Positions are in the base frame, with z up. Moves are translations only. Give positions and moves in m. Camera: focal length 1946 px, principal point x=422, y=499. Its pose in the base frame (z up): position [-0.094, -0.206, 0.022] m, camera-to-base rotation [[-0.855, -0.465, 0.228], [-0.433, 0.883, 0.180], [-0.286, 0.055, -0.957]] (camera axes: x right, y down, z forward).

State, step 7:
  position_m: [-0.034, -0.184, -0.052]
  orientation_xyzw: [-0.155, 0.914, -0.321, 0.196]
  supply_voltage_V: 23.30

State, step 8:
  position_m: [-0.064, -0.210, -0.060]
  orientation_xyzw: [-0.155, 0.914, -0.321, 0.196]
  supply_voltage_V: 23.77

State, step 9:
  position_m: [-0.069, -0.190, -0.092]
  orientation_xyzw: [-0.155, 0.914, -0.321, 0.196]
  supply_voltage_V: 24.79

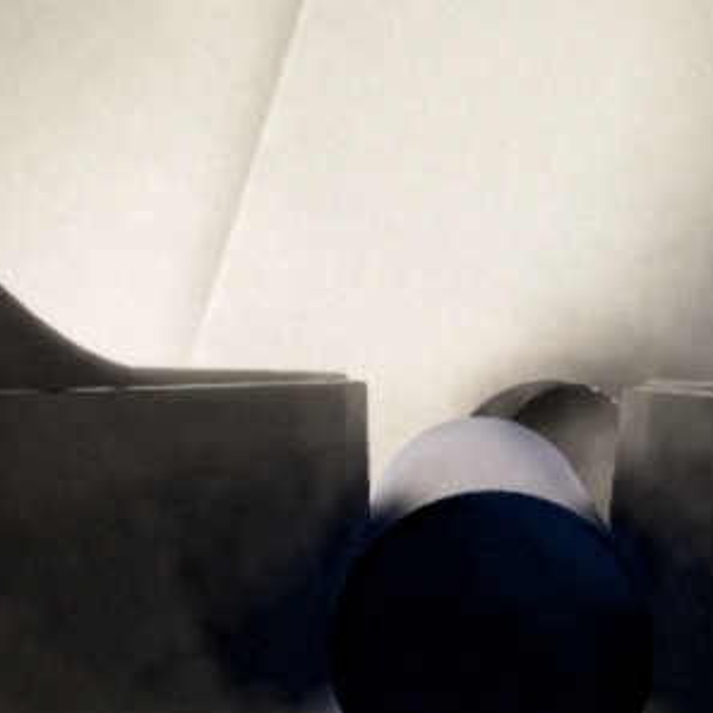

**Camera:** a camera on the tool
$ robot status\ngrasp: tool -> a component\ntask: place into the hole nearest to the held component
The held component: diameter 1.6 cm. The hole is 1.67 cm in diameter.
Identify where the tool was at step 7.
[-0.034, -0.184, -0.052]
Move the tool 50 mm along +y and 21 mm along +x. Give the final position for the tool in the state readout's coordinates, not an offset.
[-0.048, -0.140, -0.092]
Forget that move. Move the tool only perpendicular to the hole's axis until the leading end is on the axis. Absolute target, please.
[-0.072, -0.194, -0.092]
